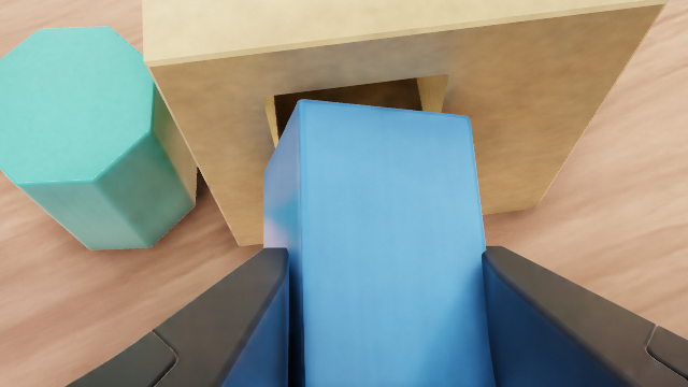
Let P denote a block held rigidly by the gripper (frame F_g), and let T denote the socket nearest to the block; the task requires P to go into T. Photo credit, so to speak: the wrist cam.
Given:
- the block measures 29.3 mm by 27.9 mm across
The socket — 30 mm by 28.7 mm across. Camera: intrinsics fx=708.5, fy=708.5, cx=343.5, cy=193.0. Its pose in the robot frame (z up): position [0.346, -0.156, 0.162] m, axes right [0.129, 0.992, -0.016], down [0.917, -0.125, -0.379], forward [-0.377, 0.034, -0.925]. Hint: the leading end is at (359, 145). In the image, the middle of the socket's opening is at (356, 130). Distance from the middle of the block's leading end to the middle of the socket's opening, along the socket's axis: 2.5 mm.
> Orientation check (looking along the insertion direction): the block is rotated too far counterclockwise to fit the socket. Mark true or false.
False

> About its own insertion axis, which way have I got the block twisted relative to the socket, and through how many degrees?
Clockwise, through 18 degrees.

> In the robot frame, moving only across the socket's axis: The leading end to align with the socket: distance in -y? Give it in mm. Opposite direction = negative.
0.1

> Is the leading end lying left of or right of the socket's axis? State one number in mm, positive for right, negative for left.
0.0

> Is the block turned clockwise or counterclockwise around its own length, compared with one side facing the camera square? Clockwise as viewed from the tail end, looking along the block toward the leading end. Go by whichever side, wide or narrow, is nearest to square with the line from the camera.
clockwise

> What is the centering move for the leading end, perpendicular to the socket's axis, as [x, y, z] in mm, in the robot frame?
[0.0, -0.1, 0.6]

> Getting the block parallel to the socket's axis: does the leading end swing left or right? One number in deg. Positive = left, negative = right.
5

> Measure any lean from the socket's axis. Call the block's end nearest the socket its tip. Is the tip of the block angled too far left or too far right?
Too far right

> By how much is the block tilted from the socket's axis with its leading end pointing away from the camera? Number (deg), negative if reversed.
-1

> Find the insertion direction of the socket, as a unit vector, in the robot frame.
[-1.00, 0.00, 0.00]

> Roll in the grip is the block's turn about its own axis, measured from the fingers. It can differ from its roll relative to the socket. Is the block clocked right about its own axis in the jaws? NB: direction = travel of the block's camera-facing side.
yes

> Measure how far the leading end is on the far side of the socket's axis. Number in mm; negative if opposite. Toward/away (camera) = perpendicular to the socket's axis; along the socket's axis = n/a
0.6

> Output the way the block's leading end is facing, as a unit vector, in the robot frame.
[-1.00, 0.08, 0.02]

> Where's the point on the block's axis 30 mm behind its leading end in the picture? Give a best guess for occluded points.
(369, 320)

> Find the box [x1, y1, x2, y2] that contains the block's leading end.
[262, 95, 471, 182]

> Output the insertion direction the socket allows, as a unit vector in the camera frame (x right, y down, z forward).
[-0.13, -0.92, 0.38]

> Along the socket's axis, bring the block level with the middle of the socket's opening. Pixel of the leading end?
(357, 132)

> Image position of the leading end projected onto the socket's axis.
(358, 143)
